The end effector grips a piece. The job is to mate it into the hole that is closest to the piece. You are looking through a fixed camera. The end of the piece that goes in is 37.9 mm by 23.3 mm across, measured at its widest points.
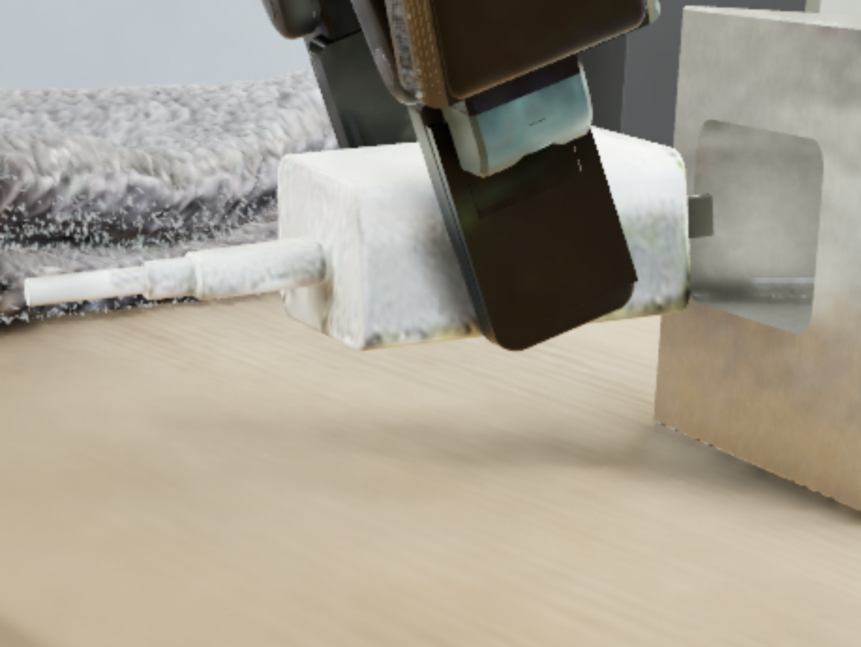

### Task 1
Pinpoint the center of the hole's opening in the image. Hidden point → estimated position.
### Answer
(752, 223)

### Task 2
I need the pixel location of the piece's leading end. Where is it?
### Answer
(693, 208)

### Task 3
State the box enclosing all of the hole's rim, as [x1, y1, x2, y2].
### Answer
[685, 116, 825, 340]

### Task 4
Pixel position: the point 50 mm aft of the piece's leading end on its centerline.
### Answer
(362, 245)

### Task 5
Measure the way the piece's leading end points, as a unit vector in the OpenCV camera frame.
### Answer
[0.94, -0.10, 0.33]

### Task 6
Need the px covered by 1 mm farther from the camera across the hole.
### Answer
3.0

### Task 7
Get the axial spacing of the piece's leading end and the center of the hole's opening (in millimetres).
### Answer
5 mm

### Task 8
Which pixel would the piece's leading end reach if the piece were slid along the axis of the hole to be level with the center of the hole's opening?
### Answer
(724, 210)

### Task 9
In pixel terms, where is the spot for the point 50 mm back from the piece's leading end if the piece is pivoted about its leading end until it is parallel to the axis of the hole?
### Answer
(363, 197)

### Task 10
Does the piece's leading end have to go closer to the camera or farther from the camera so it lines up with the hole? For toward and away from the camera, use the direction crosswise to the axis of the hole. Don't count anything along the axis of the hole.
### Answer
closer

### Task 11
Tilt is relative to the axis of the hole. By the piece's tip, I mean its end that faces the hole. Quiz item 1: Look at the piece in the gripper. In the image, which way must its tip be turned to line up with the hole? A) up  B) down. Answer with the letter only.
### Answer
B

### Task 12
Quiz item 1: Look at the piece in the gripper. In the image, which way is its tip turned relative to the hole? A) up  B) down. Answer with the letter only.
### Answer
A

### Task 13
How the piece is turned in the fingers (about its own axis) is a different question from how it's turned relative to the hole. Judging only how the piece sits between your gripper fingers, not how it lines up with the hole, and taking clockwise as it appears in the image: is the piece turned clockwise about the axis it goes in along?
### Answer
No

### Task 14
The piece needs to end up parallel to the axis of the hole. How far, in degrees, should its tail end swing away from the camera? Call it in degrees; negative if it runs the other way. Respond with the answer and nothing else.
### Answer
-1

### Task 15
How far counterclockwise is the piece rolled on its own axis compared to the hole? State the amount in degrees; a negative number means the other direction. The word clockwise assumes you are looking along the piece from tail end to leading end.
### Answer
-1

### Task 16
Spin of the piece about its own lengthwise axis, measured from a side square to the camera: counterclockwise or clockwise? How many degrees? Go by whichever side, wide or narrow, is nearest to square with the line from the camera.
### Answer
clockwise, 10°
